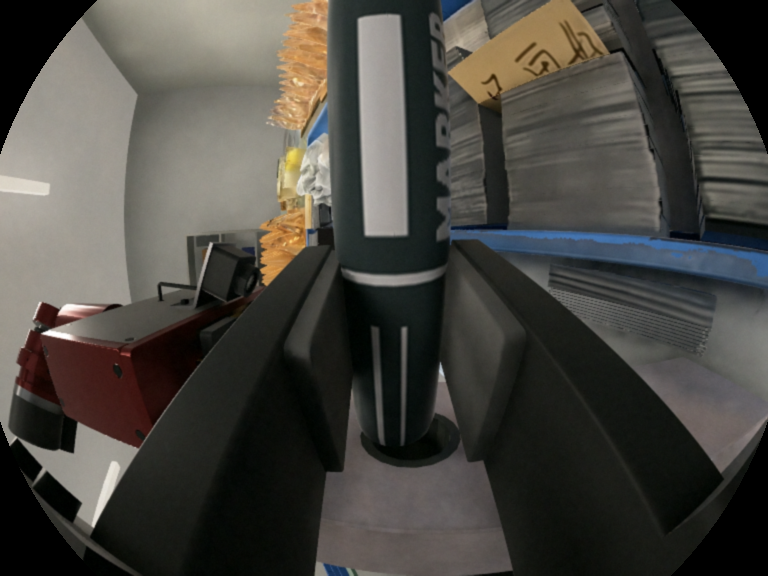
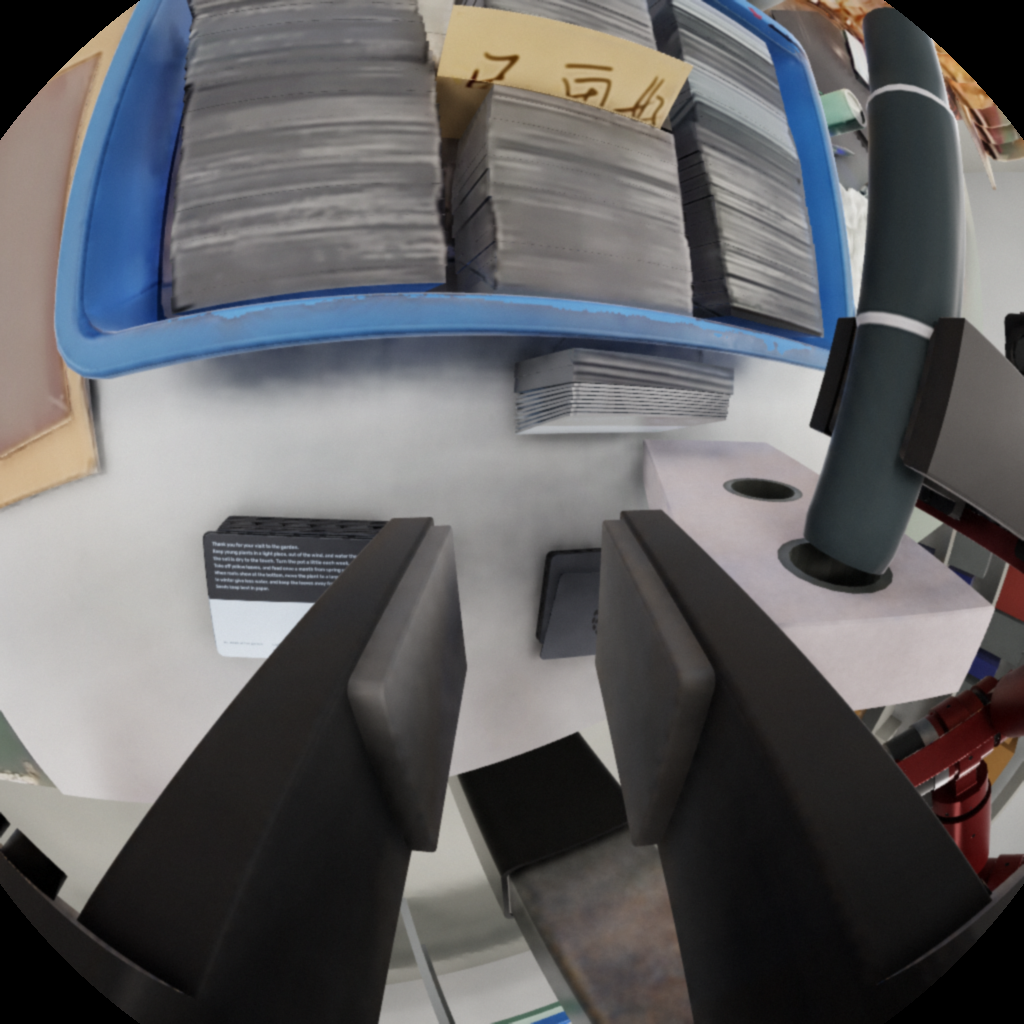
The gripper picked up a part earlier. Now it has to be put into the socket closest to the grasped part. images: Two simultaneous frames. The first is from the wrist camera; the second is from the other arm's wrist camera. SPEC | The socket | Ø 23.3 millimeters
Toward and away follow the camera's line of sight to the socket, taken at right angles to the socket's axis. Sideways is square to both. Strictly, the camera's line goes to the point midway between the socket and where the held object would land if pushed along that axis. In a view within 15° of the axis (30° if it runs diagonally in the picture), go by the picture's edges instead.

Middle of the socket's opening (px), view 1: (410, 434)
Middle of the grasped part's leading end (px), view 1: (394, 418)
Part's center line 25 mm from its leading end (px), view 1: (394, 349)
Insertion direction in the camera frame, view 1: [0.02, 0.99, 0.12]
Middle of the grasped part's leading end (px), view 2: (843, 551)
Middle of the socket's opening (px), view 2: (835, 562)
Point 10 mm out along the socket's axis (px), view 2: (844, 520)
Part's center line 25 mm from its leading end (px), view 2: (883, 440)
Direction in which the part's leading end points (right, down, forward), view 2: [-0.19, 0.92, 0.35]
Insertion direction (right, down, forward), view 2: [0.06, 0.94, 0.32]
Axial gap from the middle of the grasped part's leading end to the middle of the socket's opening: 4.7 mm
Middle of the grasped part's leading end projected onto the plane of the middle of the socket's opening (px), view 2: (839, 571)
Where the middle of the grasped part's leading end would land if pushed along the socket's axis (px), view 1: (395, 431)
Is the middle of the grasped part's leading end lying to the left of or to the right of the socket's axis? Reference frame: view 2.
Right
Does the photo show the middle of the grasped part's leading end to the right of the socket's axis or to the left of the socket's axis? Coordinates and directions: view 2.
Right
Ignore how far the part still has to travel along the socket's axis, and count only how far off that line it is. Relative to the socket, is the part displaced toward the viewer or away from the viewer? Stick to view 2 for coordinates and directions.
Toward the viewer
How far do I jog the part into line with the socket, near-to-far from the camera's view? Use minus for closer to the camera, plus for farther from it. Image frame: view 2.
+4.7 mm
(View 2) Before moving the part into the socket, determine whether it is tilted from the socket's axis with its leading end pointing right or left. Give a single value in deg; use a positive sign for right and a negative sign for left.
-11
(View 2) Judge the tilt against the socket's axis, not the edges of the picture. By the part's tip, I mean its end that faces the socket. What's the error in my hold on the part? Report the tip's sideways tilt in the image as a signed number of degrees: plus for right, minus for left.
-11°
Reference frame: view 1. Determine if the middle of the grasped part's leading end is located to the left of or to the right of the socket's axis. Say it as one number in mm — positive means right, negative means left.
-4.6
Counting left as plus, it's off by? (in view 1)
4.6 mm
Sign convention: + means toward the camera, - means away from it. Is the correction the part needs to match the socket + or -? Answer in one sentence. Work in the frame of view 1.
The correction is +.
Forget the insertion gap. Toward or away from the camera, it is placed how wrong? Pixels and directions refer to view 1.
Too far away from the camera
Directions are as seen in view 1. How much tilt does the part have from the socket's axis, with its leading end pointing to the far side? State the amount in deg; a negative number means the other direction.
+15
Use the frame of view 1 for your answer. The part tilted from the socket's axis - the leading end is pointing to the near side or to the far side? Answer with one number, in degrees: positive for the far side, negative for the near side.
+15
